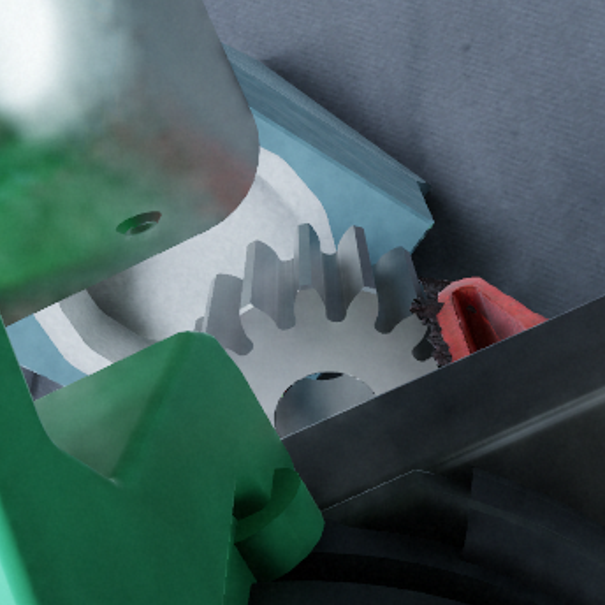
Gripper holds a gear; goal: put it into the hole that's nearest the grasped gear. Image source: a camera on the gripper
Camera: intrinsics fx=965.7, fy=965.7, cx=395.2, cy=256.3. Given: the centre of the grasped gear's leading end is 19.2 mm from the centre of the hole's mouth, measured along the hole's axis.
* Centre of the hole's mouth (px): (184, 273)
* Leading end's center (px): (322, 339)
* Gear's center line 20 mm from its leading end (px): (327, 400)
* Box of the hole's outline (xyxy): [50, 151, 310, 383]
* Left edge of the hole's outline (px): (50, 269)
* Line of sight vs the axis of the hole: 25°
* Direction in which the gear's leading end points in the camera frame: [-0.10, -0.38, 0.92]
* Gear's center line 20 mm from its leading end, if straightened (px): (330, 403)
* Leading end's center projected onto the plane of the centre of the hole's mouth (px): (317, 291)
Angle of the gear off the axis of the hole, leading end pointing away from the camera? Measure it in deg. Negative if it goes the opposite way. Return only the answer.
1
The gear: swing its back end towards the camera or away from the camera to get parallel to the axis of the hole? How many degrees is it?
Away, 1°
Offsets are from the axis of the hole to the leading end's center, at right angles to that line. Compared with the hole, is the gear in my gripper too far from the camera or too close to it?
It's too far from the camera.
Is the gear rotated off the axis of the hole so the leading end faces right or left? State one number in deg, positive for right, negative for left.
1
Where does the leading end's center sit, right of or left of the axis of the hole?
Right
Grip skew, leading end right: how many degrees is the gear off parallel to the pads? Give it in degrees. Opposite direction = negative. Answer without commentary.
-1
